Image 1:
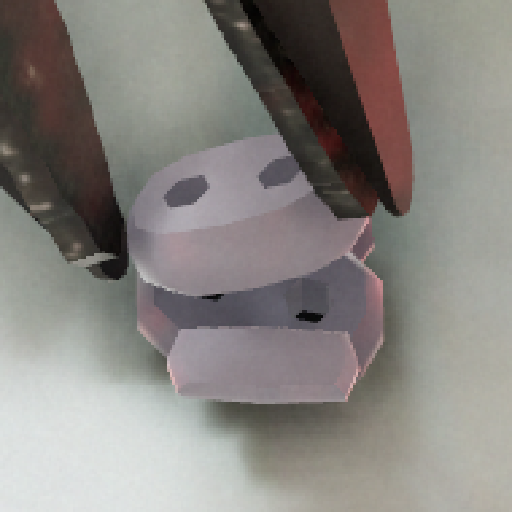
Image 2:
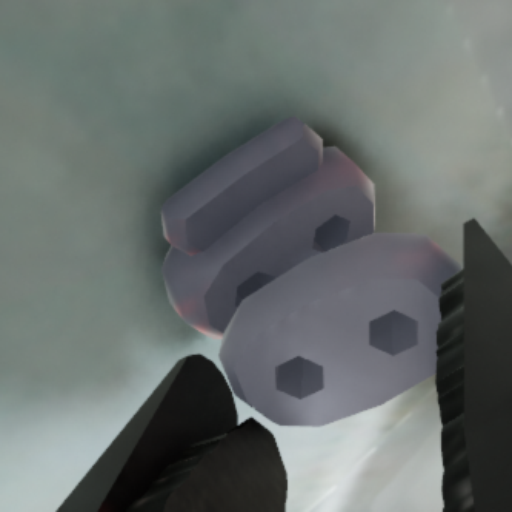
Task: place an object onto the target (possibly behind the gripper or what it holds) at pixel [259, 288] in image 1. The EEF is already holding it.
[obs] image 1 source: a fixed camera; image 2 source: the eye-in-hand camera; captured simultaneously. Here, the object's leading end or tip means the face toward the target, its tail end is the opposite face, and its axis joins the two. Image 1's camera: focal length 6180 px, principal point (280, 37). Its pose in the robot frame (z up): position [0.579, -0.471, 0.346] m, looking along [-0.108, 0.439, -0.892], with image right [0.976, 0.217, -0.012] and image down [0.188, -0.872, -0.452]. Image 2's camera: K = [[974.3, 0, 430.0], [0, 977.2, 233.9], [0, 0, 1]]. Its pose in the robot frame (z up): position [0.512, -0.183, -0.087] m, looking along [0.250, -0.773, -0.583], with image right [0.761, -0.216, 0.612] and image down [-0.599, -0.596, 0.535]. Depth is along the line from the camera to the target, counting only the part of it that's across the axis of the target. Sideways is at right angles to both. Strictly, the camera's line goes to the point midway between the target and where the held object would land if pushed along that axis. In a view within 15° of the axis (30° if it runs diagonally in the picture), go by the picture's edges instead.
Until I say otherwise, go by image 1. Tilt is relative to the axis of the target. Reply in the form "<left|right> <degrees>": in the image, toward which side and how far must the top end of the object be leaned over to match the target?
right 21
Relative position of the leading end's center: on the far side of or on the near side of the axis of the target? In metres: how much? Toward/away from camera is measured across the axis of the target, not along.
0.0003 m to the far side
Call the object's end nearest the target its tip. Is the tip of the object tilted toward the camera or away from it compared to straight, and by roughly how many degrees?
Toward the camera, 30°
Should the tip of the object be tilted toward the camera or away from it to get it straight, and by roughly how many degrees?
Away from the camera, 30°
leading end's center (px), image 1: (266, 244)
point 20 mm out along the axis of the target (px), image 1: (255, 190)
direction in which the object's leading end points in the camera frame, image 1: [0.39, 0.77, 0.51]
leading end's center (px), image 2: (347, 307)
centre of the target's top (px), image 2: (293, 262)
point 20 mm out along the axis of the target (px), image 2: (421, 396)
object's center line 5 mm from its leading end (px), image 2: (346, 340)
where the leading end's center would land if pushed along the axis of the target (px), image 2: (297, 255)
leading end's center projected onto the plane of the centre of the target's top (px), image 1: (267, 285)
